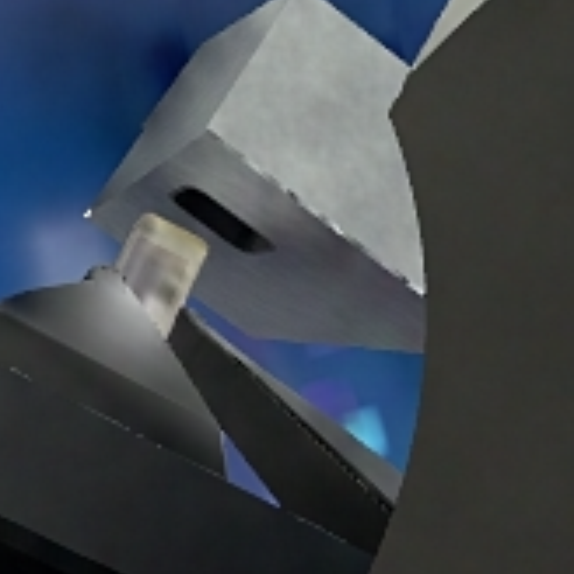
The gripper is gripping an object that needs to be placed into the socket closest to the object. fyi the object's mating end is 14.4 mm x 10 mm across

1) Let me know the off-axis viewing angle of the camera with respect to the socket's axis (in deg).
72 degrees

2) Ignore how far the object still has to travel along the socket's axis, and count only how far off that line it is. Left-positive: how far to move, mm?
-6.7 mm

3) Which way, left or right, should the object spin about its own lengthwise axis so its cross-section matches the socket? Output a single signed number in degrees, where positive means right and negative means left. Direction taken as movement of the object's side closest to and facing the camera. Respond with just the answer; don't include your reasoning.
7

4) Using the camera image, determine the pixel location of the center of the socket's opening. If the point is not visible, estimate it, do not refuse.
[220, 221]

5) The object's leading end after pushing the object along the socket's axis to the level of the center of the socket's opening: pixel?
[191, 201]

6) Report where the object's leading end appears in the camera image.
[174, 228]

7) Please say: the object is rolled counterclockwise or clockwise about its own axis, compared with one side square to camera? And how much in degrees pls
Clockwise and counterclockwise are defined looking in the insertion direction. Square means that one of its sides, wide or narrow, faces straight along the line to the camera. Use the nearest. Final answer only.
Clockwise, 7 degrees
